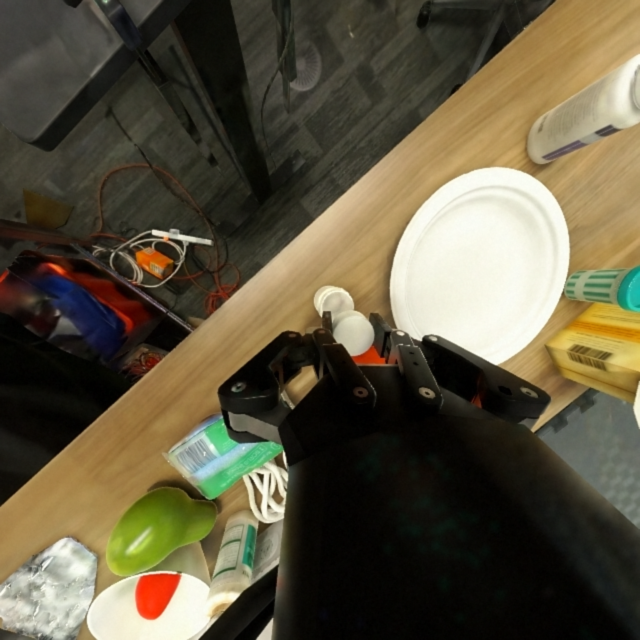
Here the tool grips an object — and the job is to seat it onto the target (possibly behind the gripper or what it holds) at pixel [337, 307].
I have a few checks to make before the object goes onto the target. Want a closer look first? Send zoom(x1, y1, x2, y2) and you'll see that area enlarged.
zoom(280, 260, 390, 370)
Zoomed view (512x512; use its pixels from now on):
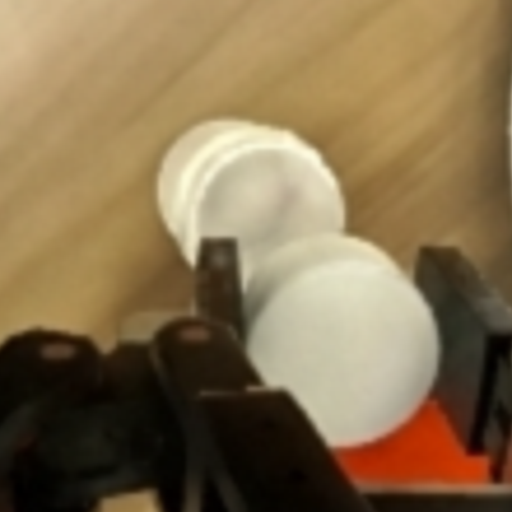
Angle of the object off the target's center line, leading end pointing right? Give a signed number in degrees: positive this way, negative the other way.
7.0
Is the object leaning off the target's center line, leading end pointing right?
yes
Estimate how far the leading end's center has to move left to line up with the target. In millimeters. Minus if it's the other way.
9
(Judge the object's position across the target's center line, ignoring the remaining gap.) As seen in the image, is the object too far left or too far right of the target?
Too far right
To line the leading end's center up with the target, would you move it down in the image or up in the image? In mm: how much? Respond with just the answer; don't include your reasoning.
up, 17 mm
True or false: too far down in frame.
True
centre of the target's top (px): (268, 221)
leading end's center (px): (324, 320)
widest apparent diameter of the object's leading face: 178 px
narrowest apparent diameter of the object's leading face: 166 px
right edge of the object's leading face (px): (412, 320)
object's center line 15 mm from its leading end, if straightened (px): (349, 344)
